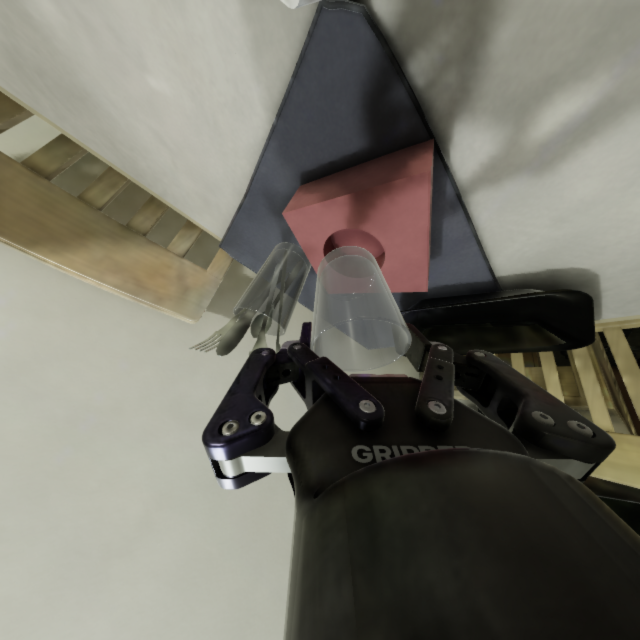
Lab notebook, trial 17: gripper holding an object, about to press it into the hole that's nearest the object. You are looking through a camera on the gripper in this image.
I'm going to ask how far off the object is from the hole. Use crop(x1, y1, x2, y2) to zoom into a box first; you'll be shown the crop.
crop(250, 200, 430, 380)
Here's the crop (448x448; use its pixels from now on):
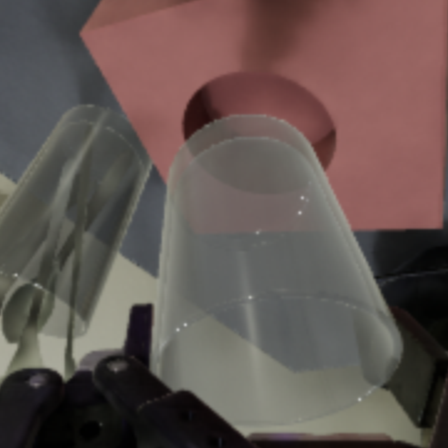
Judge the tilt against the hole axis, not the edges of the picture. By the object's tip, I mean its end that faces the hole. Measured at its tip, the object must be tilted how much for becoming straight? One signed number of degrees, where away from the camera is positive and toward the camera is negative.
-15°
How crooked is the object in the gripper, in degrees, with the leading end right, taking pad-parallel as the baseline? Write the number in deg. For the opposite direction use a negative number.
0
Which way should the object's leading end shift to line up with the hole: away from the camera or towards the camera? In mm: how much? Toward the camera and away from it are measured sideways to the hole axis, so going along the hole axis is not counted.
5.8 mm towards
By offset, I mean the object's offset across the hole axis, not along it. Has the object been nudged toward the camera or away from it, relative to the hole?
Away from it
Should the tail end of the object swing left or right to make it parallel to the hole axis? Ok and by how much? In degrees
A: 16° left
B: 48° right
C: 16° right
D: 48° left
A
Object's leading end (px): [241, 180]
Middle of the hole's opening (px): [256, 140]
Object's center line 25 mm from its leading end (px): [247, 217]
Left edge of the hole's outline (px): [182, 118]
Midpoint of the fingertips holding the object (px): [258, 319]
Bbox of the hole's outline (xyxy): [182, 71, 336, 194]
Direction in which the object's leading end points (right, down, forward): [-0.01, -0.76, 0.64]
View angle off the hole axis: 44°
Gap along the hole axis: 19.2 mm
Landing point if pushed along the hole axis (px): [251, 149]
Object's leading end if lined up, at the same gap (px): [245, 172]
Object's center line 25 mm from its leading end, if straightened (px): [226, 224]
